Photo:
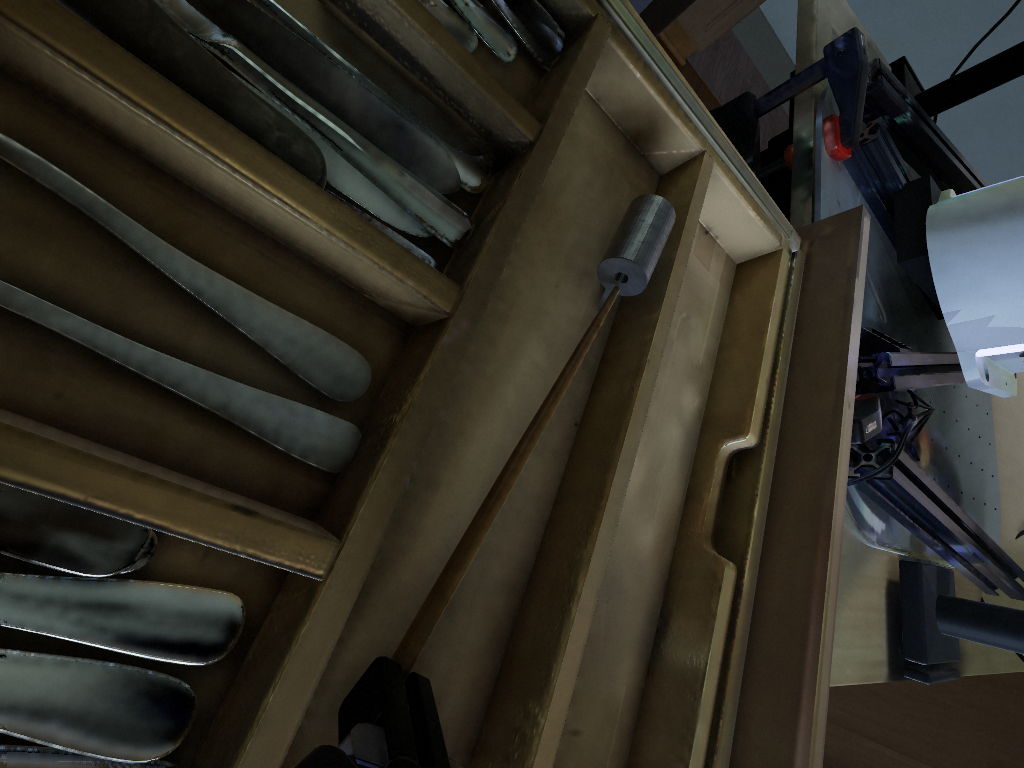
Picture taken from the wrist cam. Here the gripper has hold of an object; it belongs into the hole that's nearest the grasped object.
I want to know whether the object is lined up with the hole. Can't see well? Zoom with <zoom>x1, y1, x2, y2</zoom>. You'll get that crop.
<zoom>550, 260, 650, 360</zoom>
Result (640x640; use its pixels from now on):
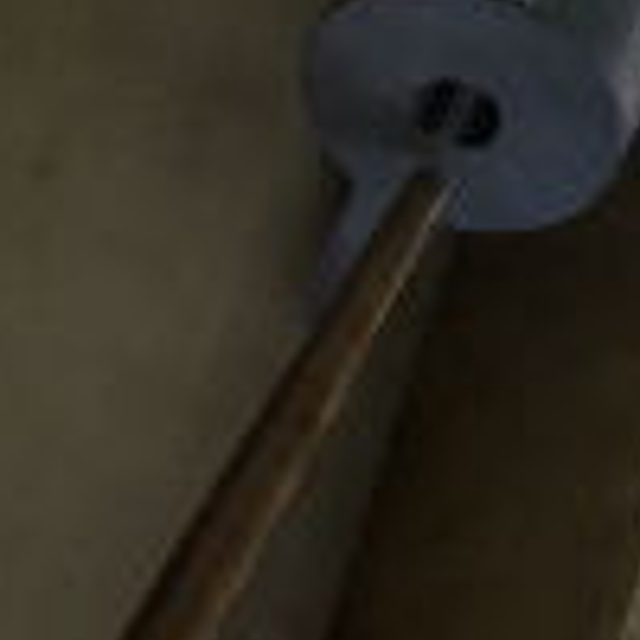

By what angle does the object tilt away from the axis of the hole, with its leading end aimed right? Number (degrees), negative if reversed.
3

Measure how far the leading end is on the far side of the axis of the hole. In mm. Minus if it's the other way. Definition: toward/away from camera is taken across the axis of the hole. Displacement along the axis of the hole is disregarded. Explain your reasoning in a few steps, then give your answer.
Leading end at [431, 176], hole at [456, 114]
Gap along the axis ≈ 3.3 mm
Pushed straight in, it lands at [445, 146]
Its miss has a component of 33.8 px away from the camera
Scale that way ≈ 8.93 px/mm
Offset = 33.8 / 8.93 = 3.8 mm
Answer: 3.8
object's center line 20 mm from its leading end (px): [327, 357]
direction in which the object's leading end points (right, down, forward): [0.48, -0.77, 0.42]
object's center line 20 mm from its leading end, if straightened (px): [340, 367]
